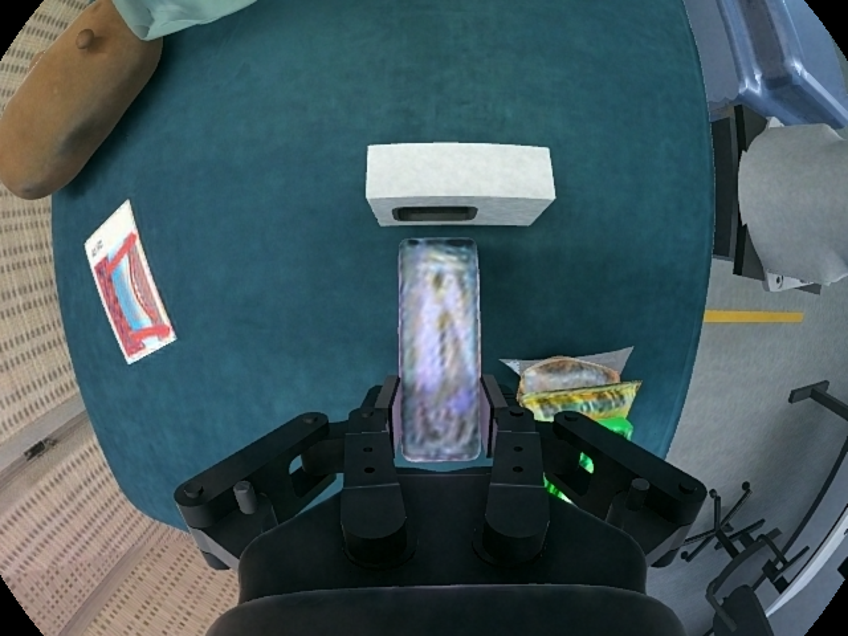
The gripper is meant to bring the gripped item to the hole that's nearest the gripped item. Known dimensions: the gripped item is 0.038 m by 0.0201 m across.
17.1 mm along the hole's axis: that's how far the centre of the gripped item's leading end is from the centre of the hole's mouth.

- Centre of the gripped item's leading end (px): [437, 242]
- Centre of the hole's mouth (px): [434, 213]
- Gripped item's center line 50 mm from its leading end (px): [439, 341]
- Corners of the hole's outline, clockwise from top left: [395, 208], [473, 207], [469, 220], [399, 220]
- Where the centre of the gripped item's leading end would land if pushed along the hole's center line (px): [436, 211]
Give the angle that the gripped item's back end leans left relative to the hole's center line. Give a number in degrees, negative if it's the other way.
0
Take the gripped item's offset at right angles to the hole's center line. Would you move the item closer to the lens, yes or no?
No
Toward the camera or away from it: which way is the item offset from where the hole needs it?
Toward
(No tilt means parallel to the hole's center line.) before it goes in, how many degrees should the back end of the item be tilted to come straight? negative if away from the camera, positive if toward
-11°
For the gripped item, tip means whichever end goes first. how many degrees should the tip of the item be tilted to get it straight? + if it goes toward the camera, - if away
+11°
